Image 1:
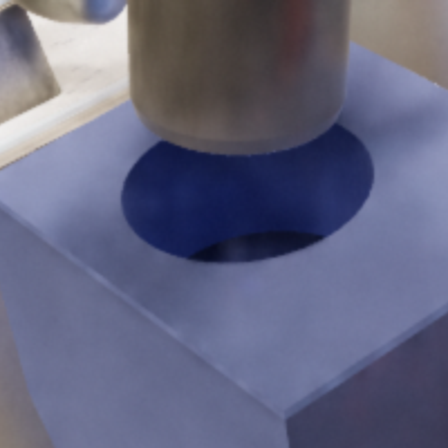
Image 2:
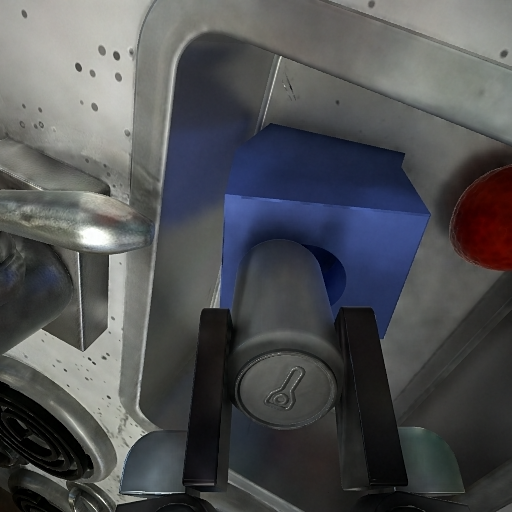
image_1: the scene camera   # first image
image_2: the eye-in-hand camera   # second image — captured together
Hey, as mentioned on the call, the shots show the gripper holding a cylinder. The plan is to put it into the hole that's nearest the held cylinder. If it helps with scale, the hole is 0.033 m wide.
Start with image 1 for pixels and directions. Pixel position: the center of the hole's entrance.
(246, 182)

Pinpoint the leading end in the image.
(237, 105)

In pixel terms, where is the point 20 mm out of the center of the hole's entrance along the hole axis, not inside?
(226, 51)

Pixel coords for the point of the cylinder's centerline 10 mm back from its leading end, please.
(238, 36)

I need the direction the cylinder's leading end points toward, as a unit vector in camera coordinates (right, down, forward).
[0.02, 0.81, 0.59]

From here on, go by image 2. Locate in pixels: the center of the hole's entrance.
(299, 282)

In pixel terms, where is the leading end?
(278, 275)

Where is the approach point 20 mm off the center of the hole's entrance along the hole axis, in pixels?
(302, 322)

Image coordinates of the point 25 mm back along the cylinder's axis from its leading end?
(281, 317)

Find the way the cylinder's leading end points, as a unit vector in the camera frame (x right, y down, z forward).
[0.02, -0.43, 0.90]

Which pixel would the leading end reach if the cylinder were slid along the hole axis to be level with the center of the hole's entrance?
(278, 266)

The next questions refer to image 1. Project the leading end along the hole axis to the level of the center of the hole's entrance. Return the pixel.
(242, 136)

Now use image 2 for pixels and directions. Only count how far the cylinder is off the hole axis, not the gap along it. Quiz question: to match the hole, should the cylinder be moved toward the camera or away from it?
Away from it

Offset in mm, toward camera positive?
8 mm

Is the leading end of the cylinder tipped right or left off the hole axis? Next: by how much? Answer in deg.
2.0° left

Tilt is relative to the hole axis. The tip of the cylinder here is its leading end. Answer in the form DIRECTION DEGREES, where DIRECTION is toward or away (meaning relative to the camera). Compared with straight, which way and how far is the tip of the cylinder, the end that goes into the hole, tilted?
away 9.3
